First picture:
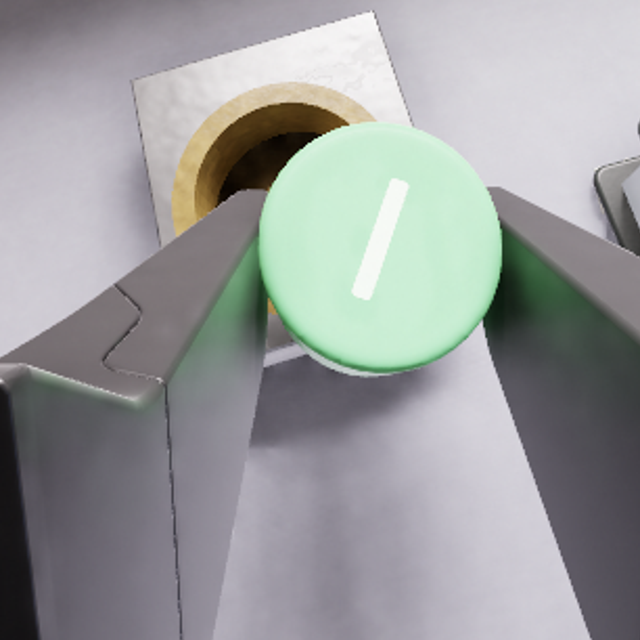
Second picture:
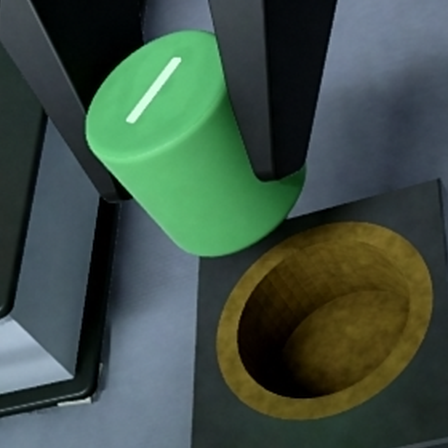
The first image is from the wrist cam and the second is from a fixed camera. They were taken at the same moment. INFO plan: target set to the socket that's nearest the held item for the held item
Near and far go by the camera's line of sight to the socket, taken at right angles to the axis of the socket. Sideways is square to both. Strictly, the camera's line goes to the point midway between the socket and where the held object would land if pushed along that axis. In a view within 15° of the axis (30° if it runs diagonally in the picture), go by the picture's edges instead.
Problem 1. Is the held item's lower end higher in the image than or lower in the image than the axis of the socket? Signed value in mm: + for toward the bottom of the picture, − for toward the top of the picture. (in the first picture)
+16.0
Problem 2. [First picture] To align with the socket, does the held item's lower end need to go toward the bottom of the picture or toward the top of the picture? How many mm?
Up, 16.0 mm
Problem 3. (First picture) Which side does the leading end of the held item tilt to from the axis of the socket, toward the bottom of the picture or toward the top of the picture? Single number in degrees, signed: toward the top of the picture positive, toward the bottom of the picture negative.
+1
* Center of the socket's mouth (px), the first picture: (286, 190)
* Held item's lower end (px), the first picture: (366, 271)
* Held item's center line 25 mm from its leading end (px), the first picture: (378, 242)
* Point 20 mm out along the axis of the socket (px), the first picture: (269, 157)
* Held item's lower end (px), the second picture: (239, 194)
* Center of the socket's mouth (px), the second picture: (321, 316)
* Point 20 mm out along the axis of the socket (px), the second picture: (277, 252)
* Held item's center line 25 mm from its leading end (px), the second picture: (165, 103)
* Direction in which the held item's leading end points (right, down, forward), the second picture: [0.46, 0.57, 0.68]
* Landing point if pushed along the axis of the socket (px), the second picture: (272, 242)
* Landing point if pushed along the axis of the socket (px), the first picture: (370, 285)
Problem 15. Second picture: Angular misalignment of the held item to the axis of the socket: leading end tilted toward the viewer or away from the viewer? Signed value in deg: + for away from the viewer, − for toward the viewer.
-5
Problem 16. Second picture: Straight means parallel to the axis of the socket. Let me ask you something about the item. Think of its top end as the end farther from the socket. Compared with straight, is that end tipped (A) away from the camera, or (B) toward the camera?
A
